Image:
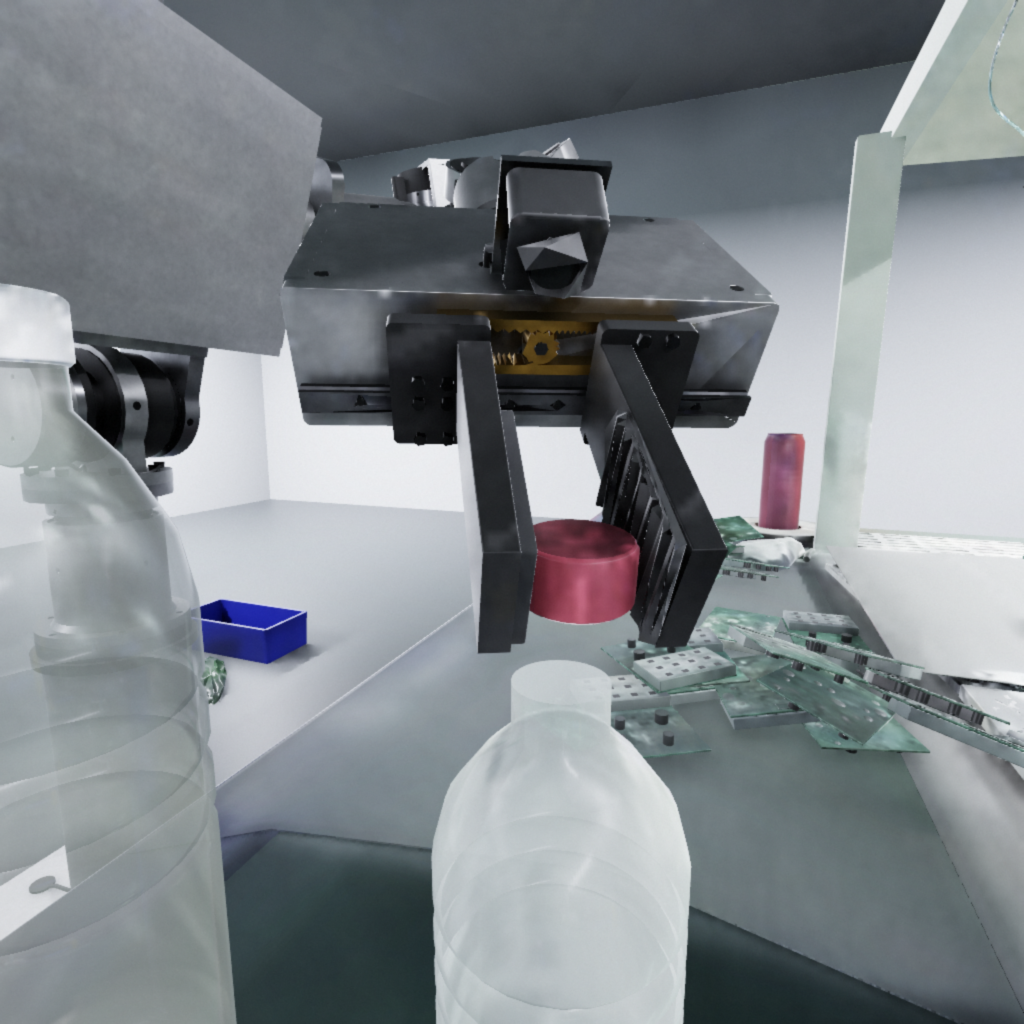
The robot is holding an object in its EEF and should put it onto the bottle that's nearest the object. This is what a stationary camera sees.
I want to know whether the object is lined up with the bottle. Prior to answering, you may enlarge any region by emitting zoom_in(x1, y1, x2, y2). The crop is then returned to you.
zoom_in(430, 510, 700, 780)
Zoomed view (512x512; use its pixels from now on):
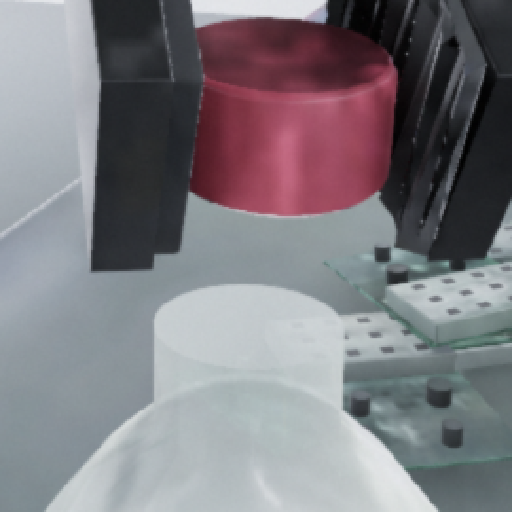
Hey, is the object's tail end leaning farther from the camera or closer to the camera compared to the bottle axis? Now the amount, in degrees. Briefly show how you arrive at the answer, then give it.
If it were straight, the object would be seen about 72° from end-on
It's seen about 64° from end-on
Its tail end leans 72 - 64 = 8° closer to the camera, so its bottom points farther from the camera
=> 8 deg closer
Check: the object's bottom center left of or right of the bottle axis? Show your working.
Bottom at x=274, y=167, bottle at x=248, y=323
Gap along the axis ≈ 18.4 mm
Pushed straight on, it lands at x=271, y=320
Its miss has a component of 23.3 px right
Scale that way ≈ 8.67 px/mm
Offset = 23.3 / 8.67 = 2.7 mm
=> Right
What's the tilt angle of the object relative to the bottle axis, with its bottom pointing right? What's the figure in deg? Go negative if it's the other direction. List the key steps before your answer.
Bottom at x=274, y=167
10 mm back along its center line: x=279, y=85
If it were straight, that would be at x=276, y=81
The difference has a component of 3.0 px right
At about 9.02 px/mm, that's 3.0 / 9.02 = 0.3 mm
Its tail end leans asin(0.3 / 10) = 2° that way, so its bottom points left
=> -2
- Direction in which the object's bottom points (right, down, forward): [-0.02, 0.95, 0.31]
